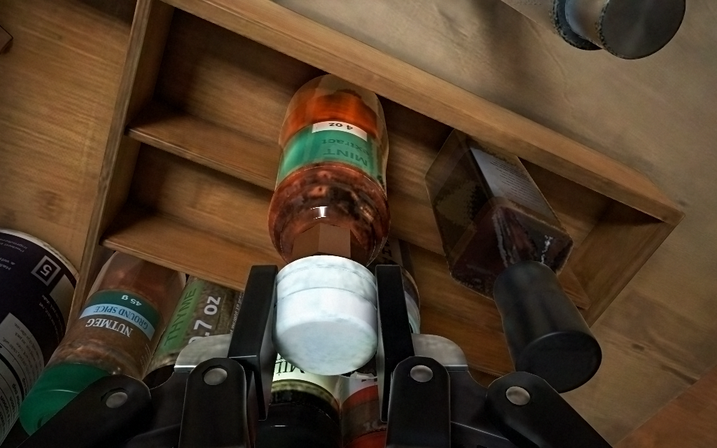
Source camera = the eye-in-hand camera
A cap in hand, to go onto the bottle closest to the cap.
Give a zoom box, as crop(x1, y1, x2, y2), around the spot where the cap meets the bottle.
crop(240, 210, 420, 390)
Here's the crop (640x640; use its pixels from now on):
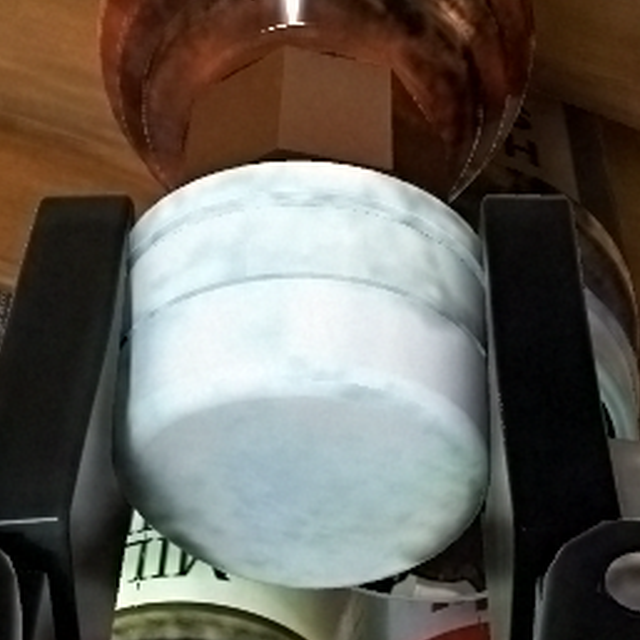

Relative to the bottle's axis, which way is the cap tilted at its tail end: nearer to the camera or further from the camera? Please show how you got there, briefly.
If it were straight, the cap would be seen about 37° from end-on
It's seen about 50° from end-on
Its tail end leans 50 - 37 = 13° further from the camera, so its leading end points nearer to the camera
Answer: further

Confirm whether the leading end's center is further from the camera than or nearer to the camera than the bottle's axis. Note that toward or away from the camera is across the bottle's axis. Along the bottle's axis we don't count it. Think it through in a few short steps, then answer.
Leading end at [307, 282], bottle at [305, 269]
Gap along the axis ≈ 6.9 mm
Pushed straight on, it lands at [309, 230]
Its miss has a component of 39.6 px nearer to the camera
Scale that way ≈ 9.8 px/mm
Offset = 39.6 / 9.8 = 4.0 mm
Answer: nearer
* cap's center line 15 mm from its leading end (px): [301, 440]
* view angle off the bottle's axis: 37°
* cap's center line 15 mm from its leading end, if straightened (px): [301, 409]
